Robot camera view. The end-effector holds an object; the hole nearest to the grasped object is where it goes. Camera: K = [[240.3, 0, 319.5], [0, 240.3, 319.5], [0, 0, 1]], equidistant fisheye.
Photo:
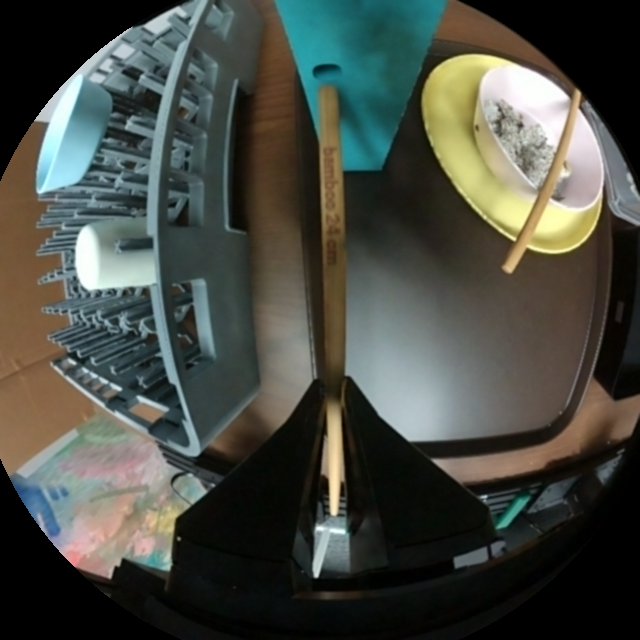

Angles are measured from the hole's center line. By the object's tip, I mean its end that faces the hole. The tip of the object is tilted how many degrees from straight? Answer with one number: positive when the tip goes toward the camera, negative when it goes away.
+4°
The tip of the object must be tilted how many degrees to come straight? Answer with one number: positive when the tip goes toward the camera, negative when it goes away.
-4°
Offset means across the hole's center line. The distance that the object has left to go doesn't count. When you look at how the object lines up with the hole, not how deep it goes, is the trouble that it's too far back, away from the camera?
Yes
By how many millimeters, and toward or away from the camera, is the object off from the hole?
8.5 mm away from the camera.
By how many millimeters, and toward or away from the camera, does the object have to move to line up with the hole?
8.5 mm toward the camera.
